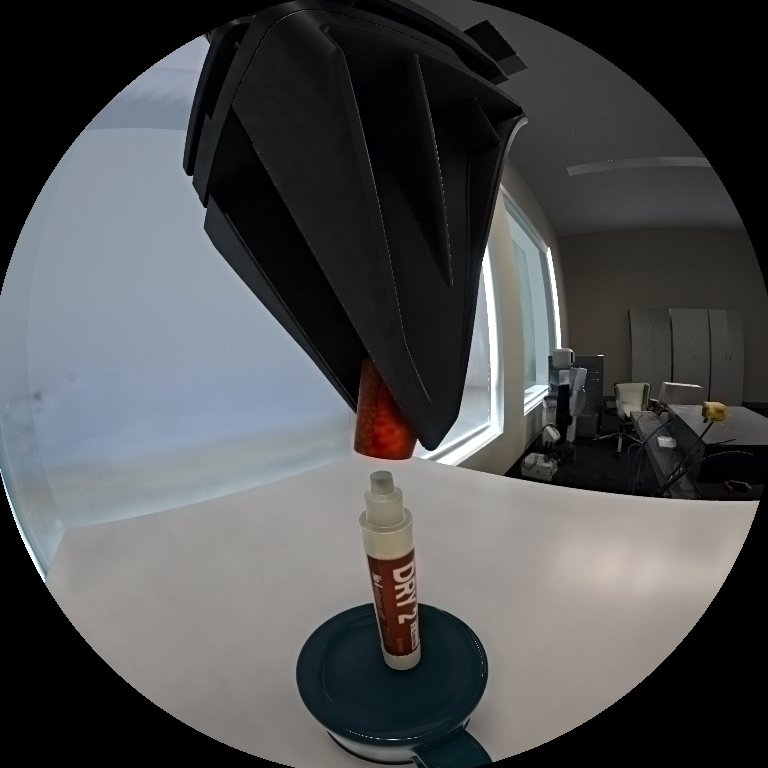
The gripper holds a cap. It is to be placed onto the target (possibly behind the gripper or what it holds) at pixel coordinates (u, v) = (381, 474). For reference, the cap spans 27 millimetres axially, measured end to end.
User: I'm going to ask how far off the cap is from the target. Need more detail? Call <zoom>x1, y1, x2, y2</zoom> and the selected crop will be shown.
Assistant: <zoom>310, 340, 500, 530</zoom>
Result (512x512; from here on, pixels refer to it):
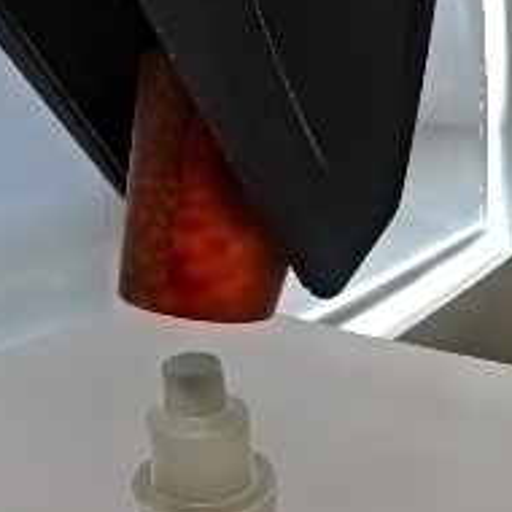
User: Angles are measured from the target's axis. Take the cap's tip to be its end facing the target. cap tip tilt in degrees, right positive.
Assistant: -11
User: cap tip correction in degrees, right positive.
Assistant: 11
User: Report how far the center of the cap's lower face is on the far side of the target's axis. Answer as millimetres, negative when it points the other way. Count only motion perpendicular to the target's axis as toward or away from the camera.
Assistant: -11
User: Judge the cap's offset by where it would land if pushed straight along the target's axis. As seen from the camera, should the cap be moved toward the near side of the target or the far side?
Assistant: far
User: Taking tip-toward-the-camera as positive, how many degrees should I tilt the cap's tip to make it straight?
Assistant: -10 degrees
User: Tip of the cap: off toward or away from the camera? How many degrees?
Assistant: Toward, 10°
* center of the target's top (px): x=191, y=362
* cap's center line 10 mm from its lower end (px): x=211, y=197
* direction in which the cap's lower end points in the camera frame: [-0.14, 0.99, -0.08]
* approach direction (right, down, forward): [0.06, 0.99, 0.10]
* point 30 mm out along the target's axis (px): x=174, y=89
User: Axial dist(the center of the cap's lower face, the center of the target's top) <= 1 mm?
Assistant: no
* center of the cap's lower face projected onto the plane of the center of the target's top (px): x=202, y=411
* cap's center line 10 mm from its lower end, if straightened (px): x=189, y=198
